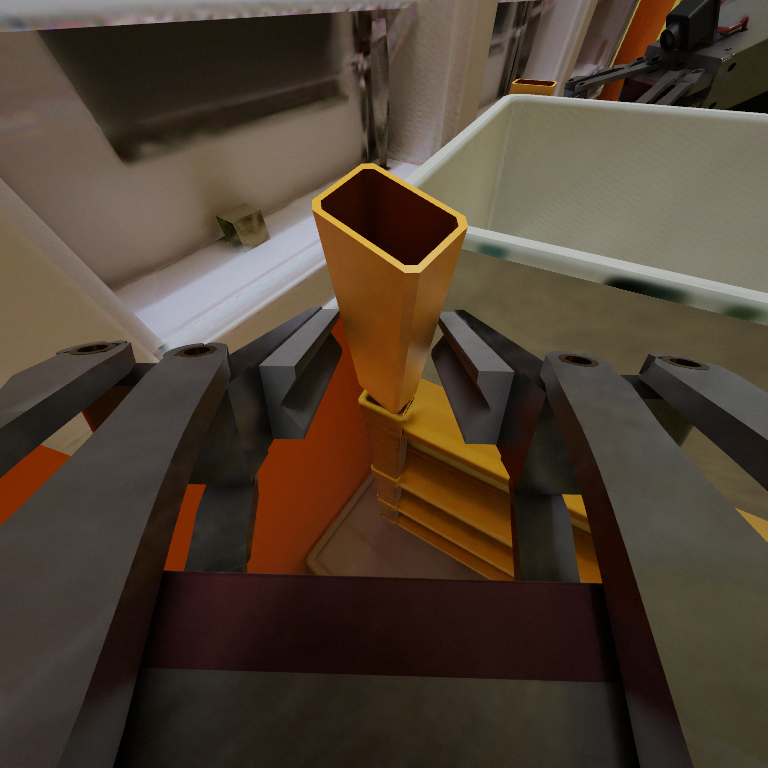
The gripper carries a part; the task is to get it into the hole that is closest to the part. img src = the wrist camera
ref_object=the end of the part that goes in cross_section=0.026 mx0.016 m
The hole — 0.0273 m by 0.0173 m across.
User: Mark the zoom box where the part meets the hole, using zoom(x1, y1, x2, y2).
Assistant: zoom(290, 240, 470, 420)
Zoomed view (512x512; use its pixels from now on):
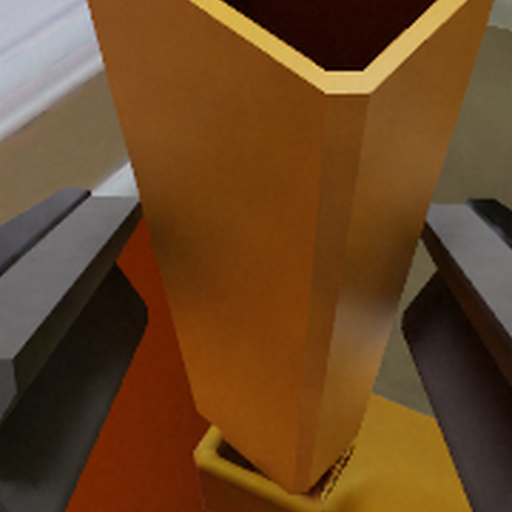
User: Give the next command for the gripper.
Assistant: Swing the part's rear end 14° farther from the camera, pivoting on its bottom. Roll it 13° counterclockwise, as seen from its rear end. Then push it straight in.
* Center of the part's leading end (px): (276, 442)
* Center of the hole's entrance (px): (274, 450)
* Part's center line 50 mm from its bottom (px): (276, 362)
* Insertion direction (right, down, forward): [0.02, 0.57, 0.82]
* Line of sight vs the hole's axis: 32°
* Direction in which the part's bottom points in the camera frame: [0.01, 0.35, 0.94]
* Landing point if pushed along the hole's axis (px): (276, 451)
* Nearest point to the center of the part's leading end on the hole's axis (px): (274, 441)
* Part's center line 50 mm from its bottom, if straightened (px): (274, 309)
